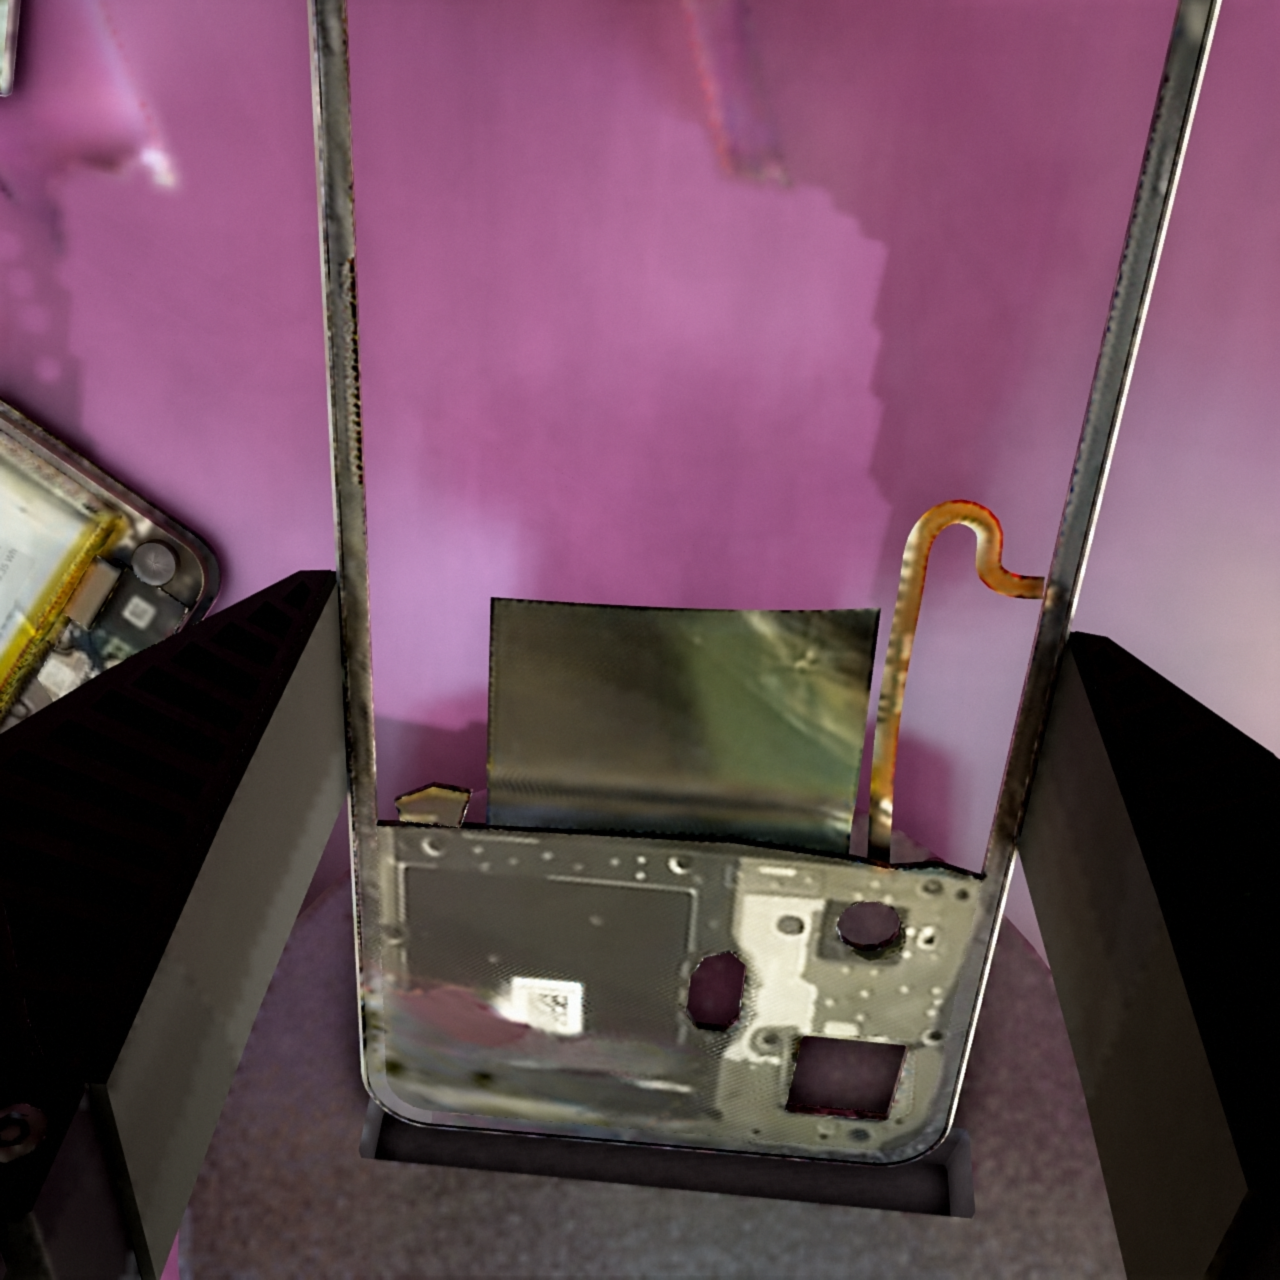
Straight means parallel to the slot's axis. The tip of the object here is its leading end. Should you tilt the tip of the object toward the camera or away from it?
away
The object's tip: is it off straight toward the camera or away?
Toward, by 20°.
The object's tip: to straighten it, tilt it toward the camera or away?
Away, by 20°.
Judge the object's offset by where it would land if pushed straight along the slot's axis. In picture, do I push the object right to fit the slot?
Yes
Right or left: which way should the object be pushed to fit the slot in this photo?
It should be pushed to the right.
